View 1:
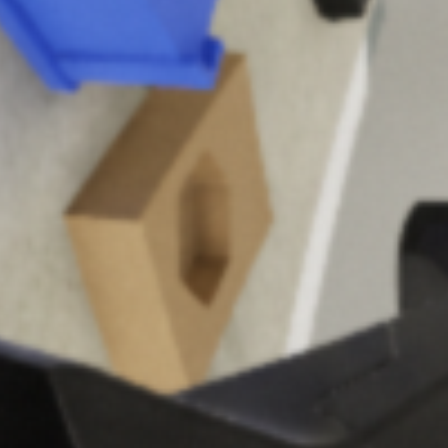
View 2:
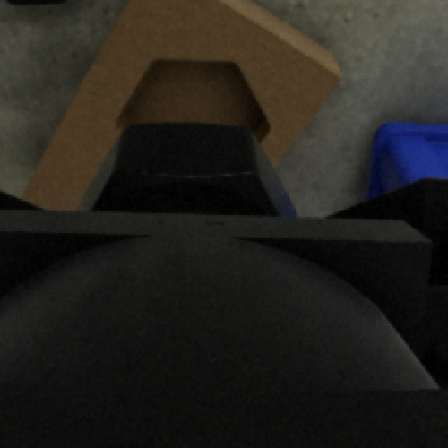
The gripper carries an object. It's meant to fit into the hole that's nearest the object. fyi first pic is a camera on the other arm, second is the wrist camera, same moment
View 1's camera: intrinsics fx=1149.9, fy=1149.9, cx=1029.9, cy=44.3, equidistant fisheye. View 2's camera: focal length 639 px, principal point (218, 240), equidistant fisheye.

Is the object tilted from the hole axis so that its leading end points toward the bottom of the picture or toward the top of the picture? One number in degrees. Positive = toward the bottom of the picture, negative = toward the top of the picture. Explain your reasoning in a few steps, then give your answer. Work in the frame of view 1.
Leading end at (412, 279)
10 mm back along its center line: (436, 279)
If it were straight, that would be at (436, 280)
The difference has a component of 0.7 px toward the top of the picture
At about 2.61 px/mm, that's 0.7 / 2.61 = 0.3 mm
Its rear end leans asin(0.3 / 10) = 2° that way, so its leading end points toward the bottom of the picture
=> 2
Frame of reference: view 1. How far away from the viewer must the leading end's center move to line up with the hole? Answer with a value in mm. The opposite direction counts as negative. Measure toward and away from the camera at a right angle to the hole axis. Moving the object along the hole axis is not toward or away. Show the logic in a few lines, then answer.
View 1: leading end at (412, 279), hole at (205, 228)
View 2: leading end at (186, 209), hole at (192, 125)
Let g be the gap along the axis, d the offset away from view 1's camera, and s the offset downward in view 1
s ≈ 13.7 mm
In view 1 it looks 82.6 mm out along the axis: 0.92 g + 0.39 d - 0.01 s = 82.6
In view 2 it looks 0.7 mm across the axis (right is positive): -0.9 d - 0.44 s = 0.7
Solving: g = 93.1 mm, d = -7.5 mm
=> 7.5
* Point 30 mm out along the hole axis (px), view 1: (271, 234)
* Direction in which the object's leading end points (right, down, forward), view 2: [-0.02, -0.58, 0.82]
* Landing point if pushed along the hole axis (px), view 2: (198, 90)
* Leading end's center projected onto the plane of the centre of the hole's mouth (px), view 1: (197, 262)
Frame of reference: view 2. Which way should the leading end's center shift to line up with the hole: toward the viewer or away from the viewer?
Away
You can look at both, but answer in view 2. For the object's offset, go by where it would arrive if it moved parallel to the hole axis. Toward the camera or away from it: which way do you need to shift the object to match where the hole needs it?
Away
